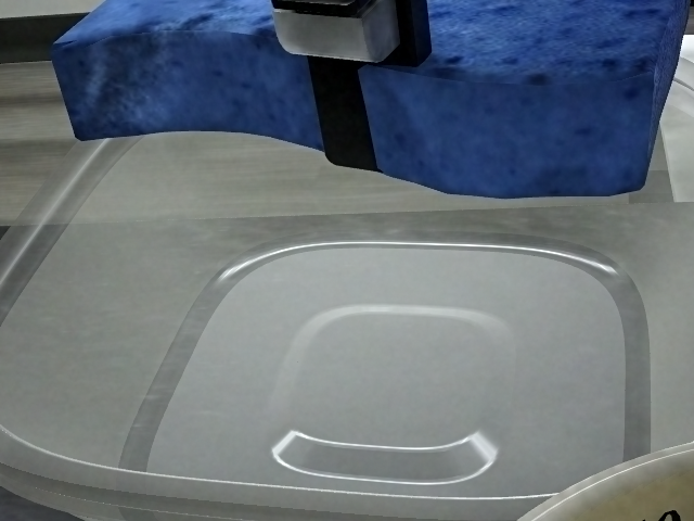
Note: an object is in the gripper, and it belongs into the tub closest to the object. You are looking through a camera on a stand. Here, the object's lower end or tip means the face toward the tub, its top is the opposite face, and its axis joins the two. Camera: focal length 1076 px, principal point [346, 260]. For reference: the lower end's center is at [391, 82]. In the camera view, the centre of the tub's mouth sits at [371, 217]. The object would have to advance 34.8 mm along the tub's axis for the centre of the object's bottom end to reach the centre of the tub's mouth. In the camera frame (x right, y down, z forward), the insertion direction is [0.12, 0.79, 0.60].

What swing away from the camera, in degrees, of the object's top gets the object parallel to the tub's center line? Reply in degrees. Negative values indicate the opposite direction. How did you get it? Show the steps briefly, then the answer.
If it were straight, the object would be seen about 62° from end-on
It's seen about 63° from end-on
Its top leans 63 - 62 = 1° farther from the camera, so its lower end points closer to the camera
So: -1

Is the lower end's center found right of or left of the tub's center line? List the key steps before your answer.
Lower end at [391, 82], tub at [371, 217]
Gap along the axis ≈ 34.8 mm
Pushed straight in, it lands at [405, 215]
Its miss has a component of 34.3 px right
Scale that way ≈ 4.28 px/mm
Offset = 34.3 / 4.28 = 8.0 mm
So: Right

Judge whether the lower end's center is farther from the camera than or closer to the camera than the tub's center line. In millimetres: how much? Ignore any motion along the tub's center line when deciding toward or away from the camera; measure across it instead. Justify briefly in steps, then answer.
Lower end at [391, 82], tub at [371, 217]
Gap along the axis ≈ 34.8 mm
Pushed straight in, it lands at [405, 215]
Its miss has a component of 2.5 px closer to the camera
Scale that way ≈ 2.43 px/mm
Offset = 2.5 / 2.43 = 1.0 mm
So: Closer, 1.0 mm

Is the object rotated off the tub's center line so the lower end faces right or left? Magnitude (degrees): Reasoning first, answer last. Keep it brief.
Lower end at [391, 82]
10 mm back along its center line: [386, 39]
If it were straight, that would be at [386, 39]
The difference has a component of 0.4 px left
At about 4.8 px/mm, that's 0.4 / 4.8 = 0.1 mm
Its top leans asin(0.1 / 10) = 1° that way, so its lower end points right
So: Right, 1°
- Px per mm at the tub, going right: 4.3
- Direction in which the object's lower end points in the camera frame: [0.13, 0.80, 0.59]
